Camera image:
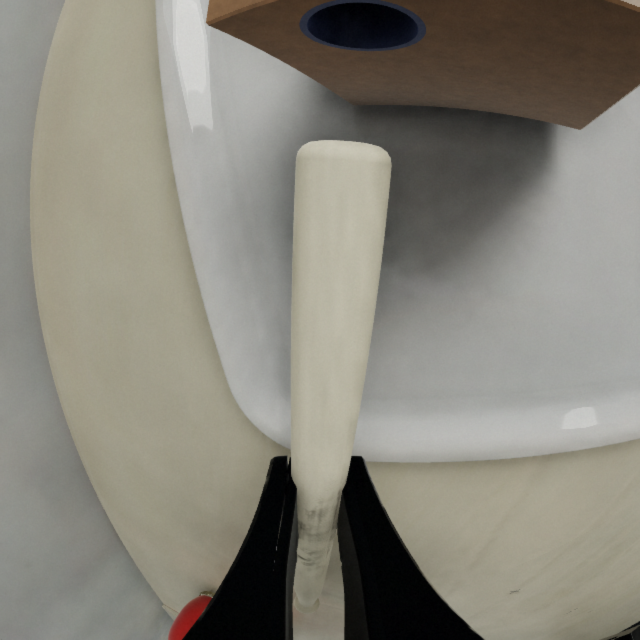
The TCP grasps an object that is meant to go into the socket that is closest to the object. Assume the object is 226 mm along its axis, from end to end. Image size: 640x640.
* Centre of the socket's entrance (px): (362, 28)
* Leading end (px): (344, 143)
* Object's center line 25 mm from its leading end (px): (334, 295)
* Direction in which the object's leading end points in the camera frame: [0.05, -0.89, -0.45]
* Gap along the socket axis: 18.7 mm
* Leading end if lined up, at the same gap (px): (357, 140)
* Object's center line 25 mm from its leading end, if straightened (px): (335, 299)
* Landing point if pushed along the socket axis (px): (349, 35)
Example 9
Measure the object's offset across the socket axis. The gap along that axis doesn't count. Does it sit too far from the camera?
Yes.
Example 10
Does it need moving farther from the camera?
No.
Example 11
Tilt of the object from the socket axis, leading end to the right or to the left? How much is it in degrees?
1° right
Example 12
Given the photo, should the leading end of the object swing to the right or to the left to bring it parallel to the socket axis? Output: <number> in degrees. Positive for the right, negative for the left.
-1
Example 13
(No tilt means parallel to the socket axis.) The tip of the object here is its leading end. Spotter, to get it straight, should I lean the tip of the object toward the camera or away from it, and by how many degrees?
Away from the camera, 4°
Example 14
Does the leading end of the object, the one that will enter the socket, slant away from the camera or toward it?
toward
